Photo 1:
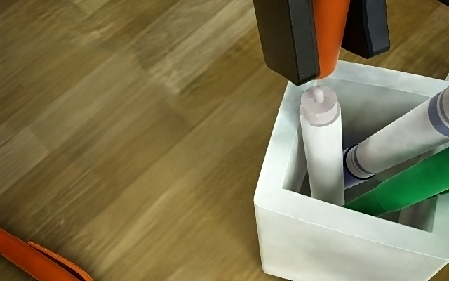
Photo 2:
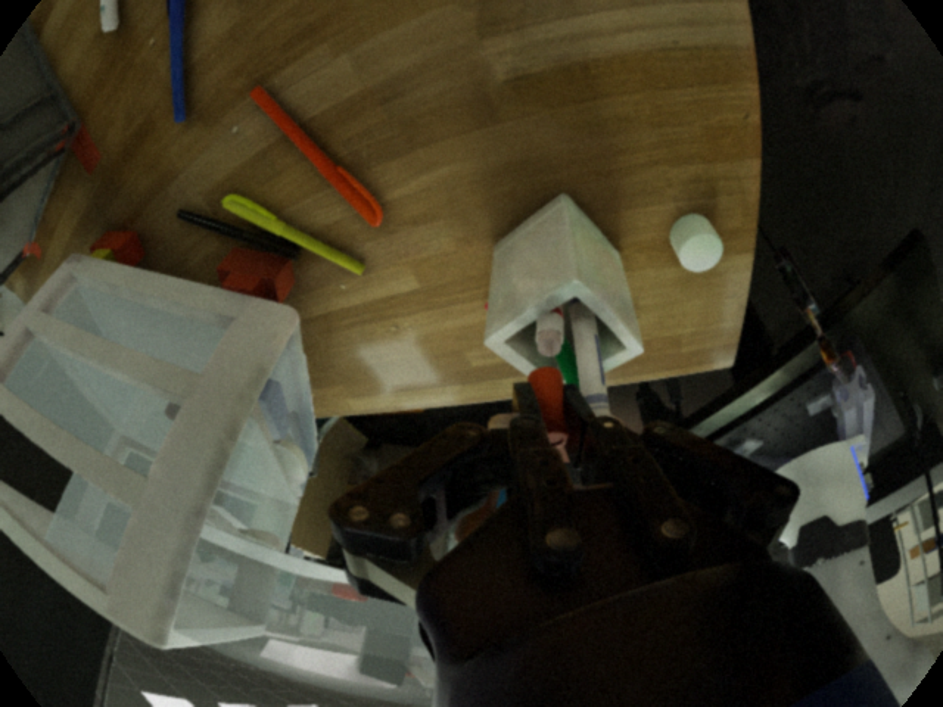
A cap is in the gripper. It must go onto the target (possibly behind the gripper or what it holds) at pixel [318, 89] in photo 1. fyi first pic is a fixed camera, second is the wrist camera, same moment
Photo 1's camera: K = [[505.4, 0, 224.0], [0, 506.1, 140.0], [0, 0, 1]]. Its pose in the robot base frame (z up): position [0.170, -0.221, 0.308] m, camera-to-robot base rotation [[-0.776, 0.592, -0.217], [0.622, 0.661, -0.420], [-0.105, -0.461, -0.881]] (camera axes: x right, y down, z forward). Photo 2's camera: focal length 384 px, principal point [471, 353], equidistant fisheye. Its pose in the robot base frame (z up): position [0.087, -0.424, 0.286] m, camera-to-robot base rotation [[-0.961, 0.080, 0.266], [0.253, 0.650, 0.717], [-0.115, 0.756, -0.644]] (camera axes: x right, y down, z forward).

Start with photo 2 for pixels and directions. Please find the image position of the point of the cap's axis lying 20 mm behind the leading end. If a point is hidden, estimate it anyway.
[549, 414]
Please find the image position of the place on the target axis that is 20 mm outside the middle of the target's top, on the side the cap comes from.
[549, 388]
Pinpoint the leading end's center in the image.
[544, 377]
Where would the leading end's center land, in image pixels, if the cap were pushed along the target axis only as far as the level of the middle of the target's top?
[544, 351]
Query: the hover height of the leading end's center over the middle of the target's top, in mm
15.6
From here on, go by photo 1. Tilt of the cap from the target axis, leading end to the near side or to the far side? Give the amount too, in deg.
5° to the near side
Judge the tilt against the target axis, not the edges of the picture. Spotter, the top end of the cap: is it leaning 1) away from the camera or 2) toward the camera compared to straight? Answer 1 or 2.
1
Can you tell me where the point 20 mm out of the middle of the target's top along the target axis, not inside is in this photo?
[322, 52]
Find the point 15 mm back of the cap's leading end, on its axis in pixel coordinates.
[316, 24]
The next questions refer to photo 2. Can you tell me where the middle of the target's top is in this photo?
[549, 355]
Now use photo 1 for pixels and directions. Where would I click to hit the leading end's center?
[310, 60]
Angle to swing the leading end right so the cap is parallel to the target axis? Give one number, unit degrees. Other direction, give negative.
3
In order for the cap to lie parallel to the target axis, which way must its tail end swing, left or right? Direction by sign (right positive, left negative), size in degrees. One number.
-3
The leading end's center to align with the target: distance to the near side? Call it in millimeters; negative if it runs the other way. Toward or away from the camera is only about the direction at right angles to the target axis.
0.3
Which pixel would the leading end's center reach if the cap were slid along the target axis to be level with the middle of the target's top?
[308, 88]
